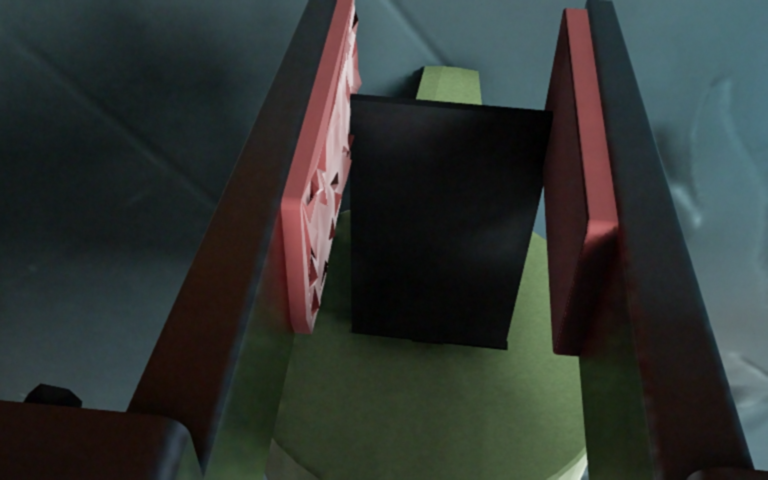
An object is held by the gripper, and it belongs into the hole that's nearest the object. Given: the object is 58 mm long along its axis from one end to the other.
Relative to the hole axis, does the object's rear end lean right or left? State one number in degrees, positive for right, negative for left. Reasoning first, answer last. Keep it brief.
Leading end at (427, 339)
50 mm back along its center line: (449, 140)
If it were straight, that would be at (454, 136)
The difference has a component of 4.1 px left
At about 6.91 px/mm, that's 4.1 / 6.91 = 0.6 mm
Its rear end leans asin(0.6 / 50) = 1° that way, so its leading end points right
Answer: -1
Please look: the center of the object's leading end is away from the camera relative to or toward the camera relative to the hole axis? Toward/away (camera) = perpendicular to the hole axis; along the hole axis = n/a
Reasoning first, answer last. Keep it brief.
Leading end at (427, 339), hole at (428, 329)
Gap along the axis ≈ 0.1 mm
Pushed straight in, it lands at (427, 339)
Its miss has a component of 10.1 px toward the camera
Scale that way ≈ 4.21 px/mm
Offset = 10.1 / 4.21 = 2.4 mm
Answer: Toward
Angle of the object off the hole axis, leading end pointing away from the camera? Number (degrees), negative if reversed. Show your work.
If it were straight, the object would be seen about 36° from end-on
It's seen about 35° from end-on
Its rear end leans 36 - 35 = 1° toward the camera, so its leading end points away from the camera
Answer: 1
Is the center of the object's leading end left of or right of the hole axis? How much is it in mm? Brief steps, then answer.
Leading end at (427, 339), hole at (428, 329)
Gap along the axis ≈ 0.1 mm
Pushed straight in, it lands at (427, 339)
Its miss has a component of 0.0 px left
Scale that way ≈ 5.23 px/mm
Offset = 0.0 / 5.23 = 0.0 mm
Answer: 0.0 mm
